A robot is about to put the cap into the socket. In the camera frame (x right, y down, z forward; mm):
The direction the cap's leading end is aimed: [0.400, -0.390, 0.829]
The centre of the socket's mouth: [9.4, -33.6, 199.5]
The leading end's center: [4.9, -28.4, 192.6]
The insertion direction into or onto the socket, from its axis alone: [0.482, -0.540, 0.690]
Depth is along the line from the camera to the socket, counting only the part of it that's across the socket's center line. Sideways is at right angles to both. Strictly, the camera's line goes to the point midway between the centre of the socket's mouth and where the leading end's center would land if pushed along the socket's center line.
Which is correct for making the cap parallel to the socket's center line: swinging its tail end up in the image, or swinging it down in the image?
down
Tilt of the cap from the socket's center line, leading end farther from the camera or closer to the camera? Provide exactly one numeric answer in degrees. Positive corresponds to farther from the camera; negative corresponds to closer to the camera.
12
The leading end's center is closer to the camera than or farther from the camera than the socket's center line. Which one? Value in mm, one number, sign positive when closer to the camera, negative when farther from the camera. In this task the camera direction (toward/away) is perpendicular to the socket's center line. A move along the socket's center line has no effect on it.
0.2
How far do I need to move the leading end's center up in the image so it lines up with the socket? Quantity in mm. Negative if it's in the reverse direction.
0.0
